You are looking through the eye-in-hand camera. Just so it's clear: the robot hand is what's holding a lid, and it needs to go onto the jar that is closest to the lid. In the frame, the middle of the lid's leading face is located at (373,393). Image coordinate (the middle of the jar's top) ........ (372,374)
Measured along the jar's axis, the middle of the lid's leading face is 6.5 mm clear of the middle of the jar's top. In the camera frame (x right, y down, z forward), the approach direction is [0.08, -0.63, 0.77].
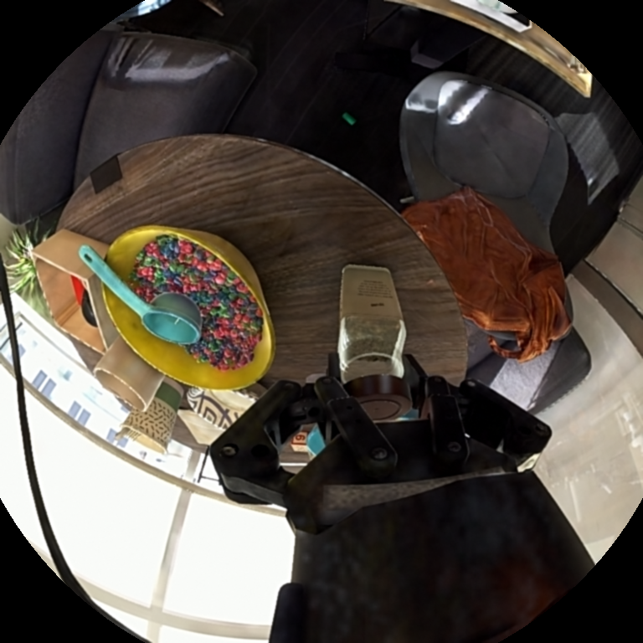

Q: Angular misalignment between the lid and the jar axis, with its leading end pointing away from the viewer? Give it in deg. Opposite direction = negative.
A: -6

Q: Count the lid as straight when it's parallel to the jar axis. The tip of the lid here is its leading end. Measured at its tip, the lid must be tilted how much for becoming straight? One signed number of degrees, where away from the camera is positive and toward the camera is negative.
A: +6°

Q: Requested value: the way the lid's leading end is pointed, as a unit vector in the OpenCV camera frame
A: [0.04, -0.71, 0.70]

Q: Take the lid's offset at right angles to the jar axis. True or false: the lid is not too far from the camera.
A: False

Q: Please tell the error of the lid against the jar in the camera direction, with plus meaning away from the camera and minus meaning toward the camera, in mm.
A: +10.1 mm

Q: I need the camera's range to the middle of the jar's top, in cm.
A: 15.4 cm

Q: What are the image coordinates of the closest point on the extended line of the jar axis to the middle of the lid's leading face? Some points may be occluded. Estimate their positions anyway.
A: (372,383)

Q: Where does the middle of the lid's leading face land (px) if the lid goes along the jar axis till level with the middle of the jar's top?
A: (373,384)

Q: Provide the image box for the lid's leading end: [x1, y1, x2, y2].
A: [337, 374, 409, 407]
